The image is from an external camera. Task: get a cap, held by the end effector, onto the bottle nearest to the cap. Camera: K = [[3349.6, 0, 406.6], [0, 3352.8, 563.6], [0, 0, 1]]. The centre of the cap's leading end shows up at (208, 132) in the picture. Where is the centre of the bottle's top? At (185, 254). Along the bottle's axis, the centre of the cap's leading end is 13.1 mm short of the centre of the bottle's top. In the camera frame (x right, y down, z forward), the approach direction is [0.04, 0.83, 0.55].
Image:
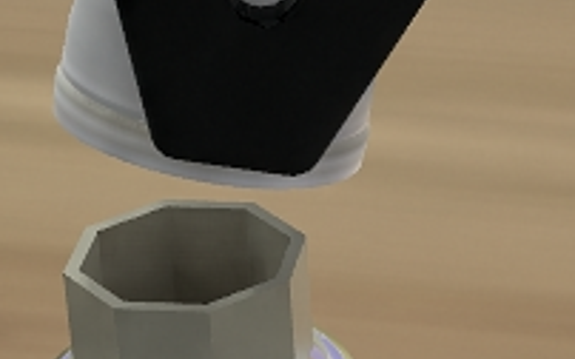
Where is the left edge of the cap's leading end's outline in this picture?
(51, 107)

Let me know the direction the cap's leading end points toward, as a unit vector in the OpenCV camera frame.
[-0.19, 0.89, 0.41]

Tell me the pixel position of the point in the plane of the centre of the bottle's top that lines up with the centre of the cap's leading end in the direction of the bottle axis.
(218, 253)

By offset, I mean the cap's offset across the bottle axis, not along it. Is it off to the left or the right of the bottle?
right

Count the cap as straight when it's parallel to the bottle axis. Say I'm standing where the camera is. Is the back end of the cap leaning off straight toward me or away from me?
Away

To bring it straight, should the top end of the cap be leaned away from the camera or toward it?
Lean it 8 degrees toward the camera.

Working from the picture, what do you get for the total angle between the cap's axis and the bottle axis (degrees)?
16
